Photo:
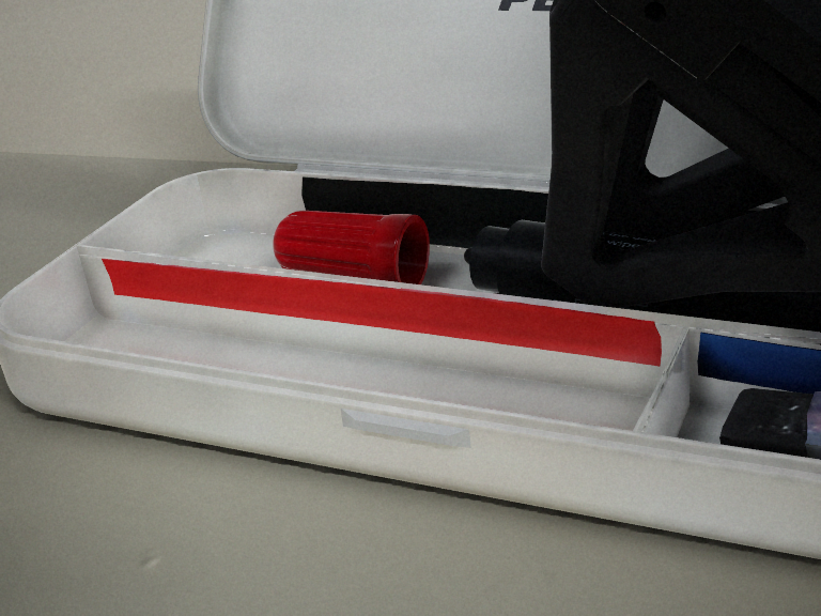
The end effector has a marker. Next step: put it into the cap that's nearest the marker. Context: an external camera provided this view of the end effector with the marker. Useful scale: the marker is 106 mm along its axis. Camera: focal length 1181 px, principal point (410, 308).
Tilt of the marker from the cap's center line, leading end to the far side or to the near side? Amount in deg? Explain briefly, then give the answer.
Leading end at (464, 254)
50 mm back along its center line: (690, 291)
If it were straight, that would be at (698, 279)
The difference has a component of 5.4 px to the near side
At about 1.01 px/mm, that's 5.4 / 1.01 = 5.3 mm
Its rear end leans asin(5.3 / 50) = 6° that way, so its leading end points to the far side
So: far side, 6°
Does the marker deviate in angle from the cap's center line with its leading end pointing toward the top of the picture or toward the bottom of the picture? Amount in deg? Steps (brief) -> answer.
Leading end at (464, 254)
50 mm back along its center line: (690, 291)
If it were straight, that would be at (698, 279)
The difference has a component of 12.7 px toward the bottom of the picture
At about 5.13 px/mm, that's 12.7 / 5.13 = 2.5 mm
Its rear end leans asin(2.5 / 50) = 3° that way, so its leading end points toward the top of the picture
So: up, 3°
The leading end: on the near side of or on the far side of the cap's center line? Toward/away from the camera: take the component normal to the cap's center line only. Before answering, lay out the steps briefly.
Leading end at (464, 254), cap at (413, 255)
Gap along the axis ≈ 13.0 mm
Pushed straight in, it lands at (410, 249)
Its miss has a component of 3.5 px to the near side
Scale that way ≈ 1.89 px/mm
Offset = 3.5 / 1.89 = 1.9 mm
So: near side
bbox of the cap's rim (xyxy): [398, 221, 427, 289]
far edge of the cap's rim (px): (426, 257)
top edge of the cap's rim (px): (416, 221)
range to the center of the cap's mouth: 26.1 cm
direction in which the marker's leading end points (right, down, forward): [-0.85, -0.16, 0.50]
